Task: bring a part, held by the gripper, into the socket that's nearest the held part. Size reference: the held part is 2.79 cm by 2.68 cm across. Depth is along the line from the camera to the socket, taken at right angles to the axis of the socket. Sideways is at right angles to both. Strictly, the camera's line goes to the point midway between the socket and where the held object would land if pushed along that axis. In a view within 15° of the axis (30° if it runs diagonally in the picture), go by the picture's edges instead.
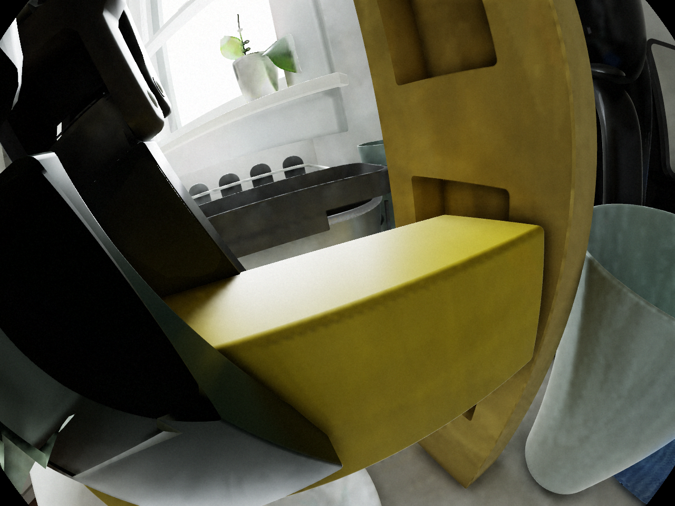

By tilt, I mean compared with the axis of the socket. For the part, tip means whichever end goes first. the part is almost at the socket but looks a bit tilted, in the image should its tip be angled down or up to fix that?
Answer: its tip should be angled up.

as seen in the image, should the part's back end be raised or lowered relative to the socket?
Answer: it should be lowered.

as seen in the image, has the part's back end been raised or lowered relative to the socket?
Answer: it's been raised.

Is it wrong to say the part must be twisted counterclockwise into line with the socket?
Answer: Yes

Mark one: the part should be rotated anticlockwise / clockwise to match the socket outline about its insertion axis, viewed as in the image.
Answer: clockwise

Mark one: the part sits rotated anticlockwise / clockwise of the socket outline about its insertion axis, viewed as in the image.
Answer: anticlockwise

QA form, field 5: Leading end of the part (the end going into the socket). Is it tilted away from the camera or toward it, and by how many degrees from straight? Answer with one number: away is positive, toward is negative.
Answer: -2°

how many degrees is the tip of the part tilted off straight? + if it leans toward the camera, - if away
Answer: +2°

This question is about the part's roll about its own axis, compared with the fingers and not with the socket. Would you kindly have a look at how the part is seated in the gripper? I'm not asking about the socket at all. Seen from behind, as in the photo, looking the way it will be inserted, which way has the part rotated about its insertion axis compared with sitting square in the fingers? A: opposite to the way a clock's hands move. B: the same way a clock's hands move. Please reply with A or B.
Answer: A

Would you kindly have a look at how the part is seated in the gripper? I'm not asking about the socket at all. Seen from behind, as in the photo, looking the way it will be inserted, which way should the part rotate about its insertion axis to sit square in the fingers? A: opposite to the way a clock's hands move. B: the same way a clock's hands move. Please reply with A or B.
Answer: B

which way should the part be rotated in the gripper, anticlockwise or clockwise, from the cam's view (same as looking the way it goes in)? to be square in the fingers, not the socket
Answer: clockwise

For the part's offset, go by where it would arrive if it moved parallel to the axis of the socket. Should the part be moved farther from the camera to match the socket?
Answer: Yes

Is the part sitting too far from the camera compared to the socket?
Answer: No

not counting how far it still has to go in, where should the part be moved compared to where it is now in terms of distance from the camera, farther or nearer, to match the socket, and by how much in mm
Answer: farther, 5.9 mm

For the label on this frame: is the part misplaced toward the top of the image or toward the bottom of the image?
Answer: Bottom
